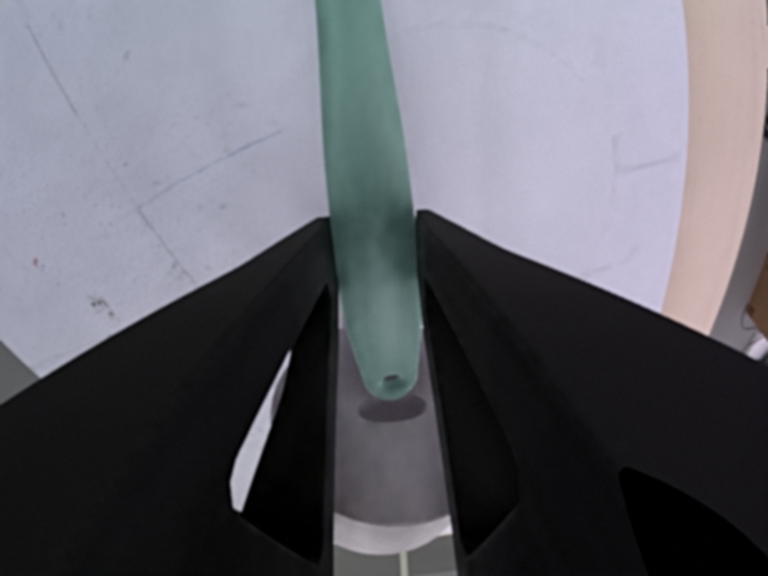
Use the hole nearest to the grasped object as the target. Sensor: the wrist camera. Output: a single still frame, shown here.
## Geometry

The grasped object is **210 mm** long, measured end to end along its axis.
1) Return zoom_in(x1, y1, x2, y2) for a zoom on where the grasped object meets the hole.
zoom_in(260, 160, 570, 470)
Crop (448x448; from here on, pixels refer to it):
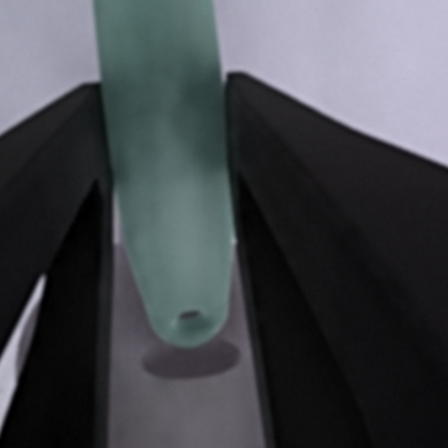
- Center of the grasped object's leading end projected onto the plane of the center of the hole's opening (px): [190, 349]
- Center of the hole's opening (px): [191, 358]
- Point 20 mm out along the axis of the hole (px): [205, 297]
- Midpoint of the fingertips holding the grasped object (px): [166, 115]
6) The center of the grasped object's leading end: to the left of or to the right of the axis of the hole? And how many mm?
0.6 mm left
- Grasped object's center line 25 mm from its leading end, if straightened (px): [209, 259]
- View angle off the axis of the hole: 32°
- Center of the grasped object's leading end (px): [192, 343]
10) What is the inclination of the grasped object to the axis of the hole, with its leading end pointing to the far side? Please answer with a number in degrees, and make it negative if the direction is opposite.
-7
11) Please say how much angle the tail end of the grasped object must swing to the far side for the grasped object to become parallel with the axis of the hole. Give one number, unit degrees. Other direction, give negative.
-7
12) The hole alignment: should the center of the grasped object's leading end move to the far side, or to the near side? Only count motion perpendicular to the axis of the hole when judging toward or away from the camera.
Near side
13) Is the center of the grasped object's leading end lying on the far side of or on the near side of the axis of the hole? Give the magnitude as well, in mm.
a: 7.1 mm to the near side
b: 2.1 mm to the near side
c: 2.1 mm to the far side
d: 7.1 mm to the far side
c
